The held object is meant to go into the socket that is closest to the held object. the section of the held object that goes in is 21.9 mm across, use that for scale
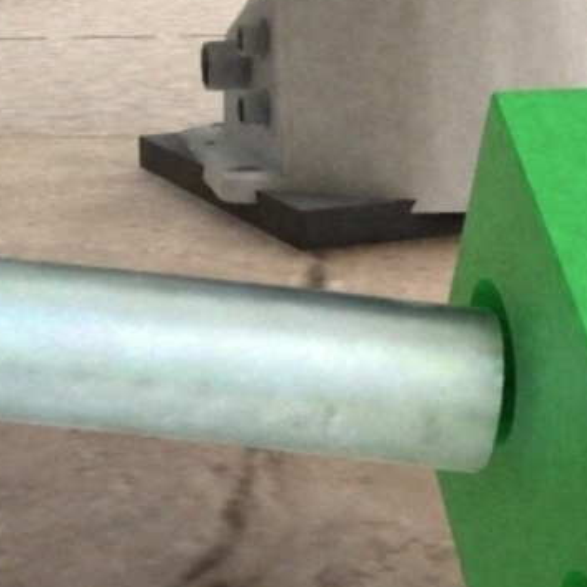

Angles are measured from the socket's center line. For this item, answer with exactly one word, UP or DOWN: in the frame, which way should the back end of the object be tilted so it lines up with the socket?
DOWN

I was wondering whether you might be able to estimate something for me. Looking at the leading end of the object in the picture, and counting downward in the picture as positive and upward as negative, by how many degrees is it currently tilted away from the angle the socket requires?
+8°

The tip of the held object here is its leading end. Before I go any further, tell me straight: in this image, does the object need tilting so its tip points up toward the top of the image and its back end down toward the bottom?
Yes

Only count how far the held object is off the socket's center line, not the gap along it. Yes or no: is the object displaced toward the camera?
Yes

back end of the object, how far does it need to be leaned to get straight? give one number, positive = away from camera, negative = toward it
-3°

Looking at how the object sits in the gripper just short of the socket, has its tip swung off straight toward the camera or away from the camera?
Its tip has swung 3° toward the camera.

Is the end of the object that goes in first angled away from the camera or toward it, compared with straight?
toward

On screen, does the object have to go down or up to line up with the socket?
Up

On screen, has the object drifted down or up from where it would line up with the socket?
Down

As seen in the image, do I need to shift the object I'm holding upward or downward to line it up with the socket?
upward
